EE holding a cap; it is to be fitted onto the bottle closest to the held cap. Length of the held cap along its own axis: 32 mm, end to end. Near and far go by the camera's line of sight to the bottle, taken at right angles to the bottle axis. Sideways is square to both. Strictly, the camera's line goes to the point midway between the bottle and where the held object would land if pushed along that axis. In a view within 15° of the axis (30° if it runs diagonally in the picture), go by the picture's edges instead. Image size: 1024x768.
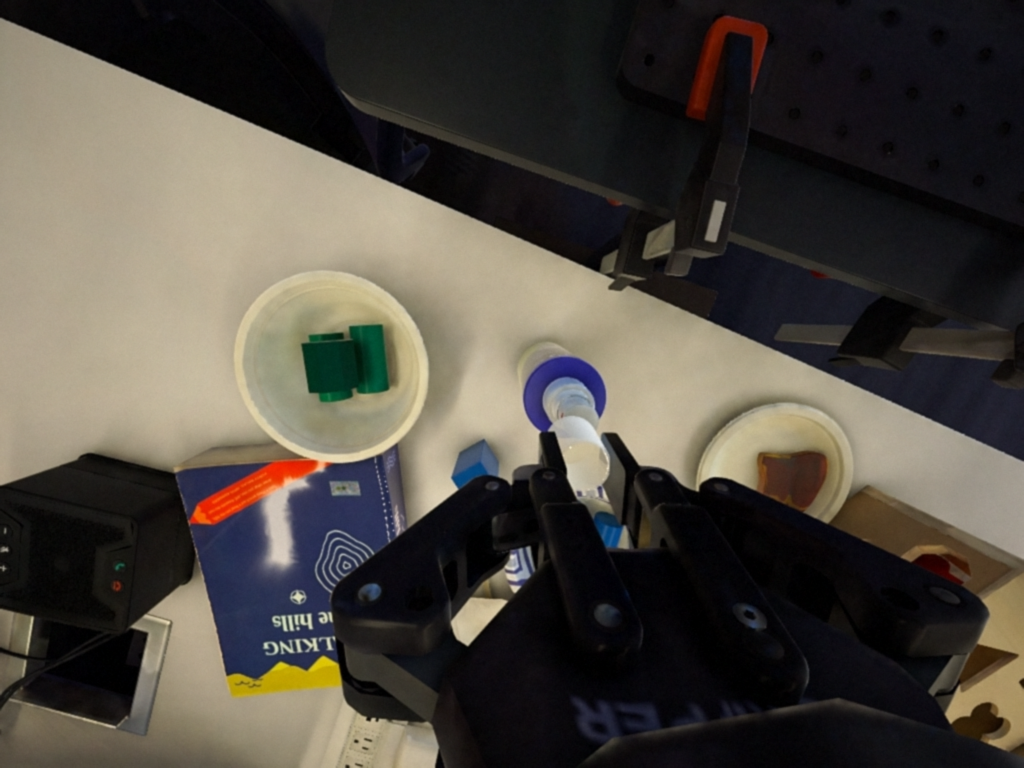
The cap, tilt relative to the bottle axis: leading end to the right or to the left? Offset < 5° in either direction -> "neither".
neither
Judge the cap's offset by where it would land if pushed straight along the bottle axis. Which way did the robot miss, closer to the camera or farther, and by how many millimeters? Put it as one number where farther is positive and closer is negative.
+5.1 mm
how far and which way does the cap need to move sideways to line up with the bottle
8.7 mm right
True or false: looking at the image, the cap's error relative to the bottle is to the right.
False
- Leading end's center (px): [571, 441]
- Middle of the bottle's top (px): [581, 422]
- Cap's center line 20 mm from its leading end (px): [578, 456]
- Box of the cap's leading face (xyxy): [545, 416, 596, 465]
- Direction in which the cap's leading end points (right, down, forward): [-0.02, -0.18, 0.98]
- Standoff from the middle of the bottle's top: 0.0020 m
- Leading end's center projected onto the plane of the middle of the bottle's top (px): [570, 439]
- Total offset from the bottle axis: 0.0100 m
